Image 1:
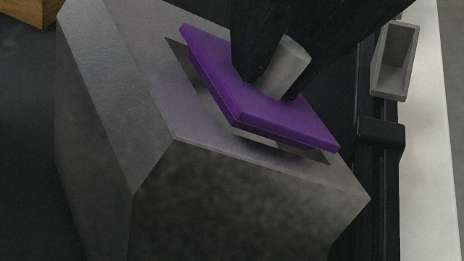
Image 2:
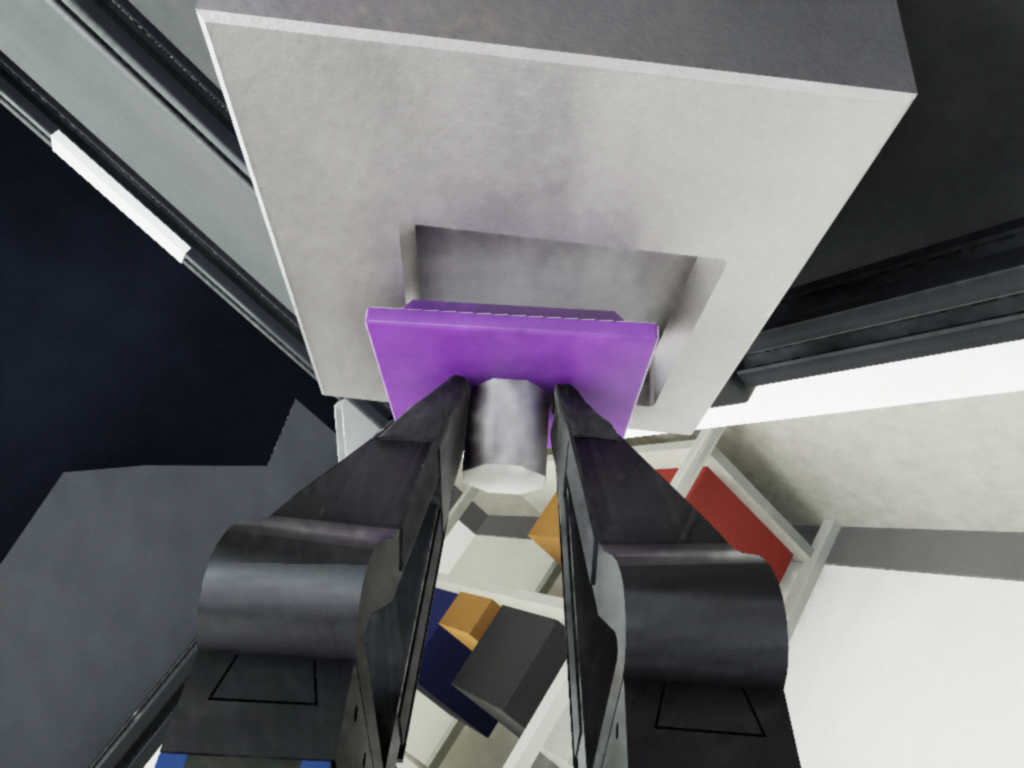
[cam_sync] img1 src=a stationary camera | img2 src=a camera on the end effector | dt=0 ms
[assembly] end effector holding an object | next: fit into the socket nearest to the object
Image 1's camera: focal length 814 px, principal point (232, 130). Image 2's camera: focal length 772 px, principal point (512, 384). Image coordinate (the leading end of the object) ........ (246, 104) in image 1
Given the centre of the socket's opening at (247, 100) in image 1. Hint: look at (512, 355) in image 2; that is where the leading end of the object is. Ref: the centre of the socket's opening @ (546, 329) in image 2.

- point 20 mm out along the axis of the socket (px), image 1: (277, 59)
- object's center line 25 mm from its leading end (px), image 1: (288, 52)
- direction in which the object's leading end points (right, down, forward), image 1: [-0.58, 0.73, 0.36]
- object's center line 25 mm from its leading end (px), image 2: (505, 465)
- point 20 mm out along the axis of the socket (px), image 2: (539, 418)
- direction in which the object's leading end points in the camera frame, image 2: [0.06, -0.89, 0.46]
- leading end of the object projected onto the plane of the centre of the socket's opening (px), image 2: (513, 346)
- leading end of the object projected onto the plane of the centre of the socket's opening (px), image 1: (243, 109)

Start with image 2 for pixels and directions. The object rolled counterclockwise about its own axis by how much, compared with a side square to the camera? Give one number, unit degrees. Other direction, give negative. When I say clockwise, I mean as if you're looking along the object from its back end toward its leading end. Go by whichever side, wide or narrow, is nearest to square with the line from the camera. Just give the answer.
1

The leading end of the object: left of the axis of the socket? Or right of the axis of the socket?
left

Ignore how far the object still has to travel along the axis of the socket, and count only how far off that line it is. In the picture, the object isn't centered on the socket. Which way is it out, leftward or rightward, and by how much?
Leftward, 6.4 mm

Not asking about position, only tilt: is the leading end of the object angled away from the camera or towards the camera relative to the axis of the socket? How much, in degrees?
towards, 1 degree

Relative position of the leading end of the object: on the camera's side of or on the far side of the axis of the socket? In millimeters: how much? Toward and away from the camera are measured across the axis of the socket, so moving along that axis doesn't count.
far side, 7.7 mm

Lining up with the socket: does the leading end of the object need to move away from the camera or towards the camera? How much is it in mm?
towards, 7.7 mm

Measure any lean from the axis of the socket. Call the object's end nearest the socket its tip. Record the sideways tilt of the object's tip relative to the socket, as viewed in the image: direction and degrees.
Left, 2°

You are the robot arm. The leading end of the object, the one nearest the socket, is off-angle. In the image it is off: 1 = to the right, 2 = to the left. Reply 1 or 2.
2

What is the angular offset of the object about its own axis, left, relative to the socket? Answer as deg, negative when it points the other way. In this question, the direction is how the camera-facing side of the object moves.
3

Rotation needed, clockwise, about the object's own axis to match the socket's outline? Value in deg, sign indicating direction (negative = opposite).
3

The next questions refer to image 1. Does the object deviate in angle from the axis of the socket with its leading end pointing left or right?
left

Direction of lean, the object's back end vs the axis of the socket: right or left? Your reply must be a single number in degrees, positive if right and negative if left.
2
